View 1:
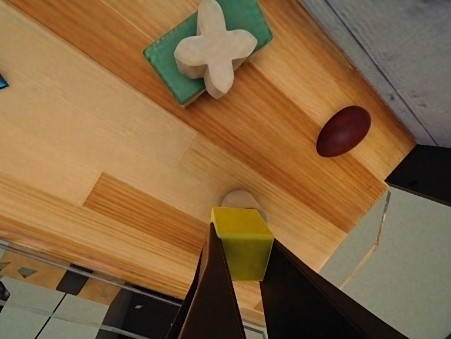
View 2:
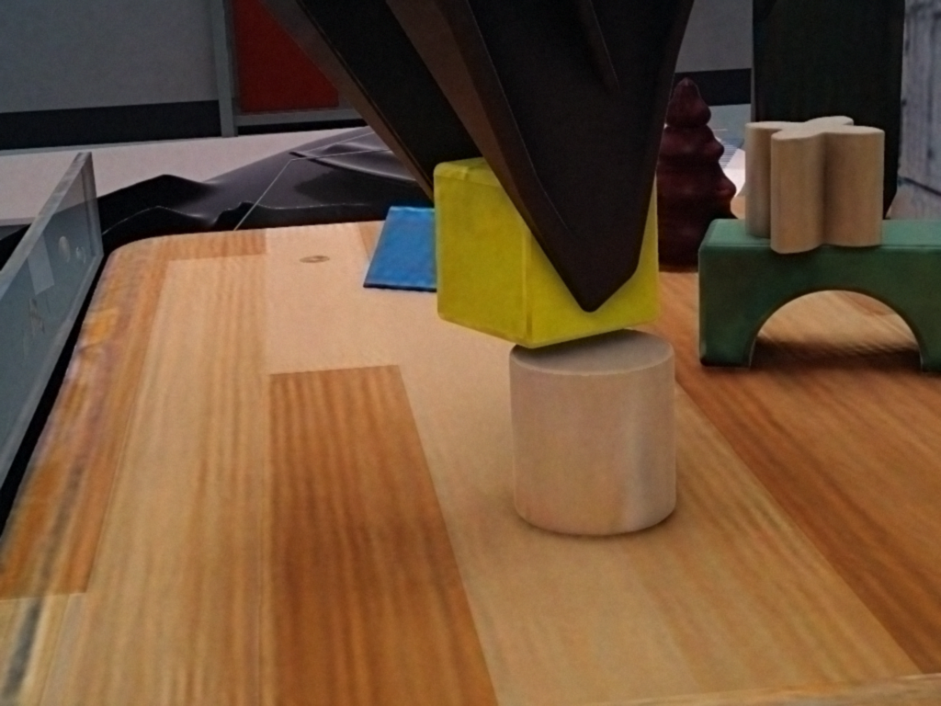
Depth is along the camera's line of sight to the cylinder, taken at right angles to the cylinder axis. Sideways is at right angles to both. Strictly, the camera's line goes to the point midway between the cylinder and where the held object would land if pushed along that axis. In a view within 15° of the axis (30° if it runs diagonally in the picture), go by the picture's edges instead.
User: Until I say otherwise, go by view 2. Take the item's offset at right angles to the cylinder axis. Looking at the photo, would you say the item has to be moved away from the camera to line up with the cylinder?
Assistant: No

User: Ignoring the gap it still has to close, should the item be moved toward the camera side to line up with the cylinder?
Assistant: Yes

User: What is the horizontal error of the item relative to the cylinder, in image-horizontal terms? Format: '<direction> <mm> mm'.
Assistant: left 7.6 mm

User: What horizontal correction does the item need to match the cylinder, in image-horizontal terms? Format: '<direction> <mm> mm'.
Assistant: right 7.6 mm

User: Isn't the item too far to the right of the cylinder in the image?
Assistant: No
